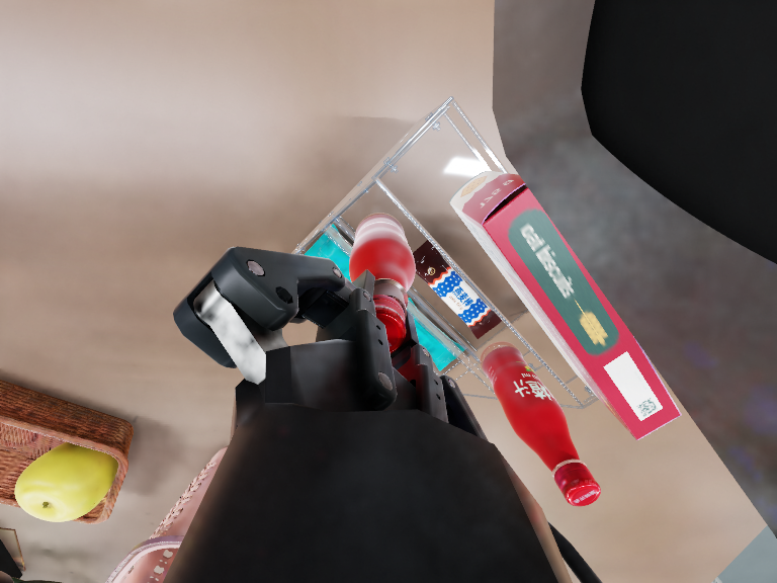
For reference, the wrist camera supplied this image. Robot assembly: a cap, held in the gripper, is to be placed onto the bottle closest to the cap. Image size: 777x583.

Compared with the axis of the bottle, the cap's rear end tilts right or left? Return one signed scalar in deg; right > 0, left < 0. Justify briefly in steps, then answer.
Leading end at [378, 317]
10 mm back along its center line: [378, 326]
If it were straight, that would be at [379, 326]
The difference has a component of 0.7 px left
At about 1.92 px/mm, that's 0.7 / 1.92 = 0.4 mm
Its rear end leans asin(0.4 / 10) = 2° that way, so its leading end points right
=> -2
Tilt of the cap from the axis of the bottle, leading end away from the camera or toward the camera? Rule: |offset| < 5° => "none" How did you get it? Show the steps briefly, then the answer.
Leading end at [378, 317]
10 mm back along its center line: [378, 326]
If it were straight, that would be at [379, 326]
The difference has a component of 0.2 px toward the camera
At about 1.68 px/mm, that's 0.2 / 1.68 = 0.1 mm
Its rear end leans asin(0.1 / 10) = 1° that way, so its leading end points away from the camera
=> none
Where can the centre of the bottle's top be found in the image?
[385, 314]
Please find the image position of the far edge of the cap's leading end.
[380, 339]
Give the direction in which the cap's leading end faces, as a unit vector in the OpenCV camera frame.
[-0.01, -0.39, 0.92]
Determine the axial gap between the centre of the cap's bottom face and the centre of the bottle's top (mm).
3.2 mm
